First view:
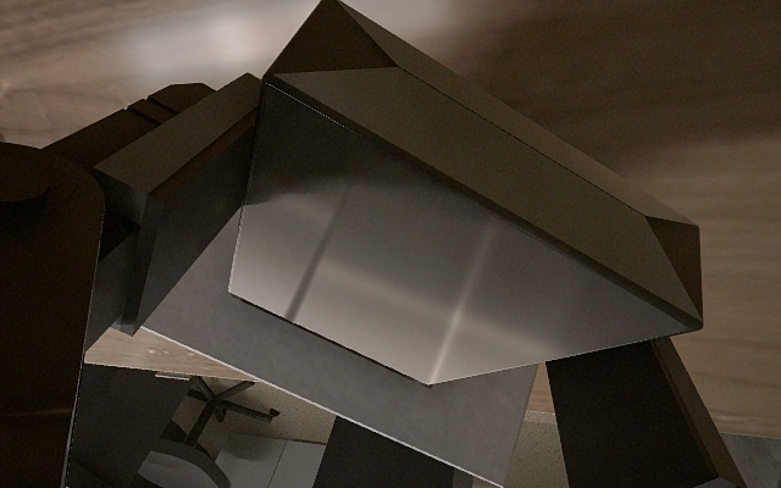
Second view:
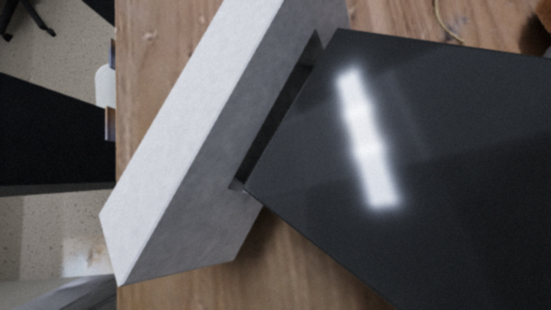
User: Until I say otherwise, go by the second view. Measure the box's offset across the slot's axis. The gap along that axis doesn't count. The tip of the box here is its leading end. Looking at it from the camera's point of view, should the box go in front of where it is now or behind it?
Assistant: behind
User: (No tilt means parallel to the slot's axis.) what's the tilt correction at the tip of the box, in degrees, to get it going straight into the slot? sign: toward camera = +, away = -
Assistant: -8°
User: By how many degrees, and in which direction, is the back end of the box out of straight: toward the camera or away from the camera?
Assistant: 8°, away from the camera
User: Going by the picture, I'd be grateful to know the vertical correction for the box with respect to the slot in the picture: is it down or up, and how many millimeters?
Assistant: Down, 2.3 mm
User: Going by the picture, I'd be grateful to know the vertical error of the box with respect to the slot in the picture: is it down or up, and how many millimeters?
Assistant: Up, 2.3 mm
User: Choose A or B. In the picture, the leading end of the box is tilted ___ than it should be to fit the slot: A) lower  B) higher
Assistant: B
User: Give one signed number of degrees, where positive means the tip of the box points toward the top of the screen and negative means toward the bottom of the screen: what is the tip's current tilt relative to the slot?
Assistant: 6
